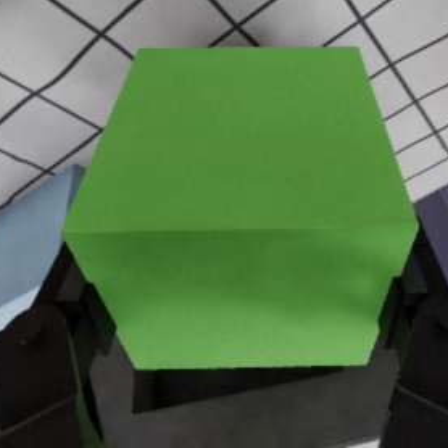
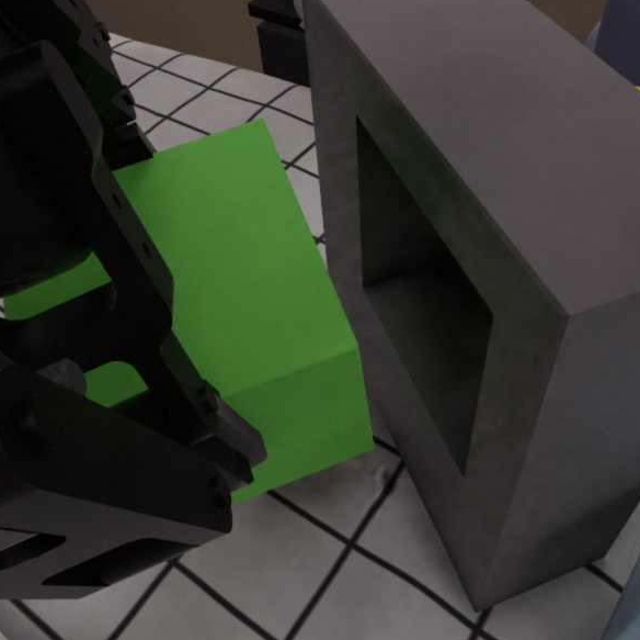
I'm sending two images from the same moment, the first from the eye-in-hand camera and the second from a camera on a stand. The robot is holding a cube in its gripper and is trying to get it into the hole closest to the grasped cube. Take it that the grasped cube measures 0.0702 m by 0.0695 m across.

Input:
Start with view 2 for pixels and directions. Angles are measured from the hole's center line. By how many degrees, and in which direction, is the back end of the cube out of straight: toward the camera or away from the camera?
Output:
6°, away from the camera
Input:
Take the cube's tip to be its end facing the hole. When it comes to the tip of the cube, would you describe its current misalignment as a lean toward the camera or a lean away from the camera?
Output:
Toward
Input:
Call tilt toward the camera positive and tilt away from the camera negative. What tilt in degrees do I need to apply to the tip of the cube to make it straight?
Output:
-6°
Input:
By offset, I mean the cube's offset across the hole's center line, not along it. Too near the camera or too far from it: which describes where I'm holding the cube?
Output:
Too far from it.
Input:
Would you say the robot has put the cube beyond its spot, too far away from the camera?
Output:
Yes
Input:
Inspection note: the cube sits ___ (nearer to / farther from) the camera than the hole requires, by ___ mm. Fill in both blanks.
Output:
Farther from, 5.0 mm
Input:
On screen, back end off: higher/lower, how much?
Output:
Lower, 2°
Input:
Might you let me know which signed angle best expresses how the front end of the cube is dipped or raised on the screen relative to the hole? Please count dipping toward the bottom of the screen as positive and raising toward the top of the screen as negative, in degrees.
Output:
-2°
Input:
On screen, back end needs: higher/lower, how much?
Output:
Higher, 2°
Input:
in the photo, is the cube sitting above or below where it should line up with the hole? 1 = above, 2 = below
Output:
1
